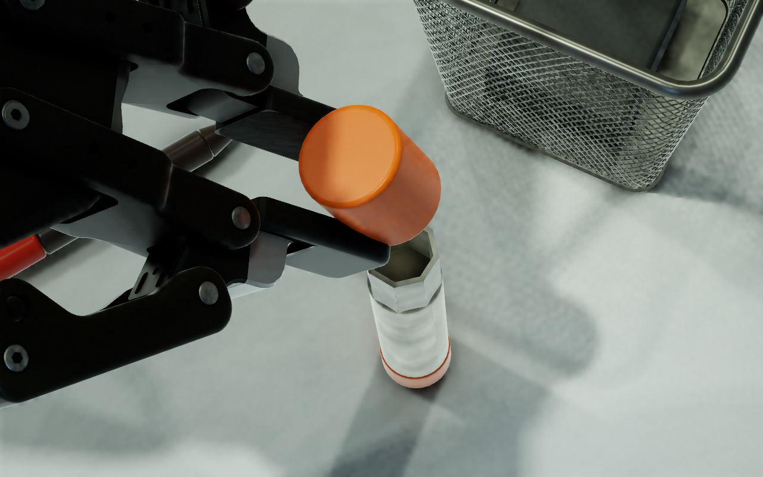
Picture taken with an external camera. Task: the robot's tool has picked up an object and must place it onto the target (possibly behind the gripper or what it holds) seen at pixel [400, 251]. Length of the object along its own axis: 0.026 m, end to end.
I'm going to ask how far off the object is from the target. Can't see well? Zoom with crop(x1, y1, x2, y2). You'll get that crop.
crop(250, 120, 470, 340)
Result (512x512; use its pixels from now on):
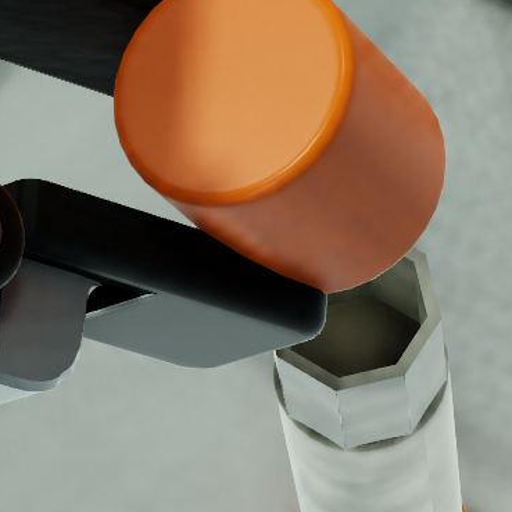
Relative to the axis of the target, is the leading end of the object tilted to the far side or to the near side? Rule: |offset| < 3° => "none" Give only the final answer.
near side
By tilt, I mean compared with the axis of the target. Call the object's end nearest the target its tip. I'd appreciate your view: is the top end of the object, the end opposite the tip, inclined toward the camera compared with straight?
No
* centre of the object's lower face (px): [333, 180]
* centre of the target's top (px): [351, 305]
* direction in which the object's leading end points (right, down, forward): [0.38, 0.33, 0.87]
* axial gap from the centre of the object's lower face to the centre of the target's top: 38.1 mm
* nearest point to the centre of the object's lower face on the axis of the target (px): [335, 179]
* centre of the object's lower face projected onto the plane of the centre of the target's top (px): [349, 306]
